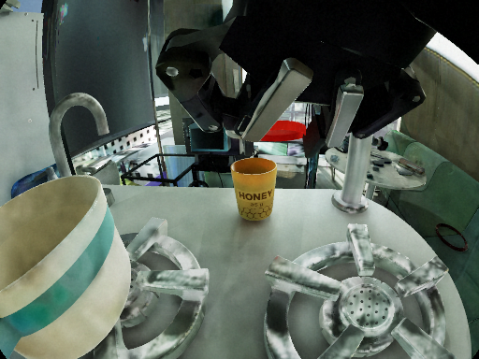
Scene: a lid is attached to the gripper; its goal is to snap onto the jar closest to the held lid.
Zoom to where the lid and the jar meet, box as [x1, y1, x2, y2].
[190, 70, 340, 220]
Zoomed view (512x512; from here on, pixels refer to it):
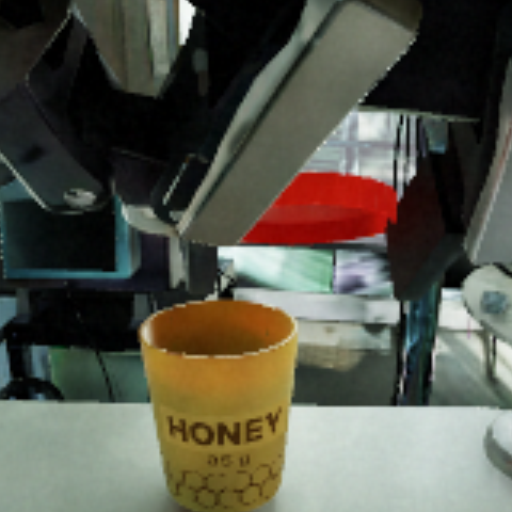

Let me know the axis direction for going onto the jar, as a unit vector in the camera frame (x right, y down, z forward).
[0.06, 0.90, 0.43]

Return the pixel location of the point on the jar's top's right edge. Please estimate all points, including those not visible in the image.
(299, 324)

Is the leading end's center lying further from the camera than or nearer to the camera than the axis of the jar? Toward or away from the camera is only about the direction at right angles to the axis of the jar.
nearer

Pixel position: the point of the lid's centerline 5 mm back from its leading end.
(300, 208)

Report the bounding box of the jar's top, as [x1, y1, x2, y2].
[137, 298, 299, 358]

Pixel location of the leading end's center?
(301, 227)

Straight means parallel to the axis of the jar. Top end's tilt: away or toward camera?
away

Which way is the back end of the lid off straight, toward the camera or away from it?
Away from the camera, by 25.5°.

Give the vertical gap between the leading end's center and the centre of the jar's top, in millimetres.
30 mm

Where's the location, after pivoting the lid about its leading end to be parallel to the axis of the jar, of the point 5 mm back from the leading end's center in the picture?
(300, 207)

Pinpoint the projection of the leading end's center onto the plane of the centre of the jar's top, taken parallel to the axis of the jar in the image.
(299, 336)
